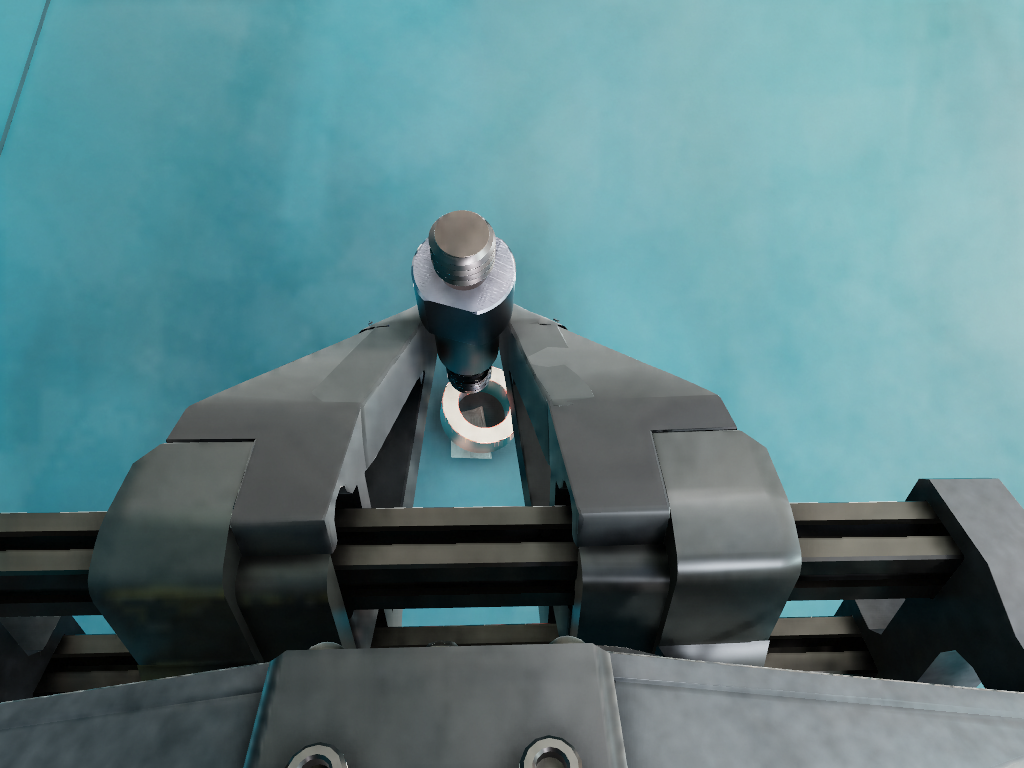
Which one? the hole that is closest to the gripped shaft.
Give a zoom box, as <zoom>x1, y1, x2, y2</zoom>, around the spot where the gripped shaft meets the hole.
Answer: <zoom>380, 270, 570, 460</zoom>
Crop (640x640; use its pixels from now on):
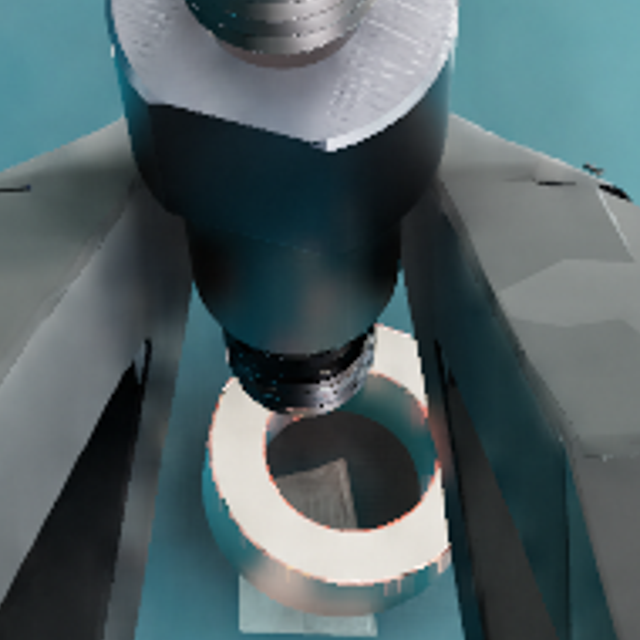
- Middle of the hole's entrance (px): x=351, y=448
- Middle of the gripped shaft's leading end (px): x=302, y=356
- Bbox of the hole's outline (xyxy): [264, 369, 436, 530]
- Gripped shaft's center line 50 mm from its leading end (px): x=285, y=43
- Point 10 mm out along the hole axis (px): x=365, y=405
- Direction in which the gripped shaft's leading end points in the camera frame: [-0.04, 0.35, 0.93]
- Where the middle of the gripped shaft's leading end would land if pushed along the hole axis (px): x=278, y=450
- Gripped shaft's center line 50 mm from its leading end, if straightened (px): x=389, y=16
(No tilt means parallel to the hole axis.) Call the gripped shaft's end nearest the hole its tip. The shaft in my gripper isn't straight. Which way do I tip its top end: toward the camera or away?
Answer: Away from the camera.
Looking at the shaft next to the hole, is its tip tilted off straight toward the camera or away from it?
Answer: Its tip is tilted off away from the camera.
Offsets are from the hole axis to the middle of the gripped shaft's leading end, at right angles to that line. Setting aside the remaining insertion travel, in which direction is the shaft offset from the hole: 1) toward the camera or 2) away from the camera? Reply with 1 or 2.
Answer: 1
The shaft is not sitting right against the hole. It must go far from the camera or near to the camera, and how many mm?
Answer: Far from the camera, by 2.1 mm.
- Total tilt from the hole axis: 7°
